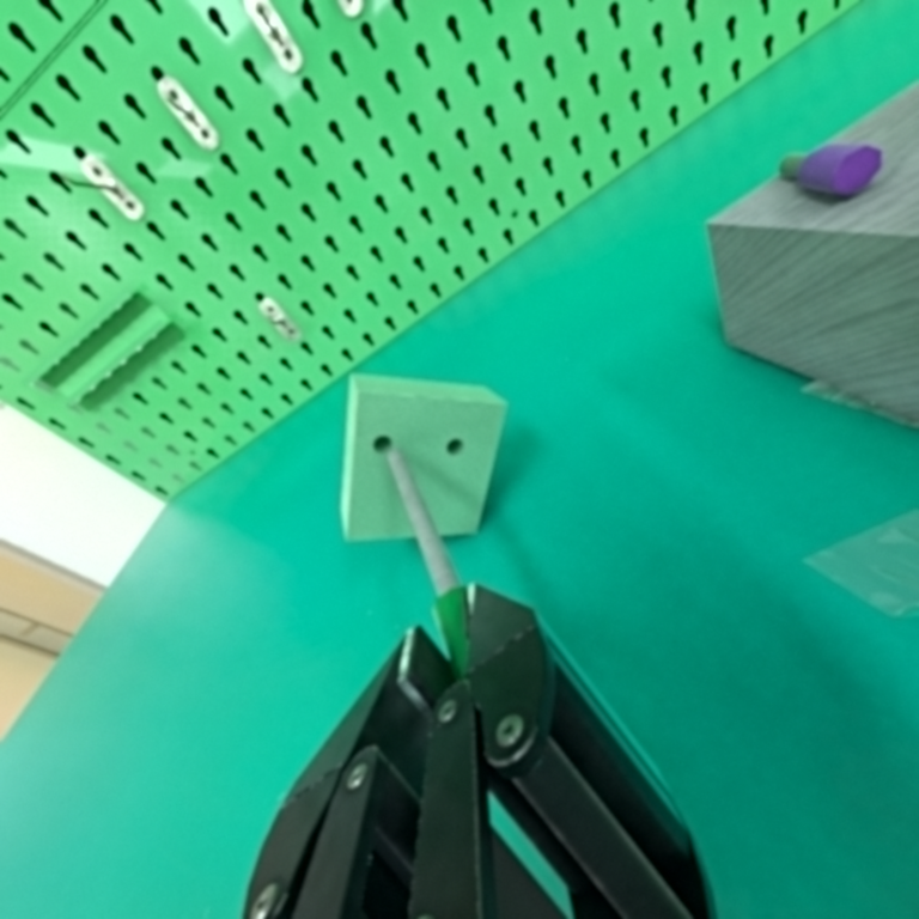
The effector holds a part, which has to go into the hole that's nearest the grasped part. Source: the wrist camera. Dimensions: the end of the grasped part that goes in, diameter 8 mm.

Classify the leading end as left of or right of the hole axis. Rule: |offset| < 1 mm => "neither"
Right
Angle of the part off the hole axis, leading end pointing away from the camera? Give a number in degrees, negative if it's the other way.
-6.0
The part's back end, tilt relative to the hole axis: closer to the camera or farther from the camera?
Farther
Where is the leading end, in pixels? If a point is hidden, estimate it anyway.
(394, 452)
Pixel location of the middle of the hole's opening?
(382, 444)
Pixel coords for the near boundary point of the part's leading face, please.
(392, 447)
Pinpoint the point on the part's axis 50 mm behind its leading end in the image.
(419, 515)
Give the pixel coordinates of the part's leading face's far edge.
(396, 457)
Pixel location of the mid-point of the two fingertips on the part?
(471, 654)
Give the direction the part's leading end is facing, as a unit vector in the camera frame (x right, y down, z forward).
[-0.34, -0.52, 0.78]
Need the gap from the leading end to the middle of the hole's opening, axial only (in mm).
11.8 mm
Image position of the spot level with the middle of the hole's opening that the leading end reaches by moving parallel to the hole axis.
(390, 443)
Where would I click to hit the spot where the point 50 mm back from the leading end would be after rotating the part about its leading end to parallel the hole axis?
(418, 504)
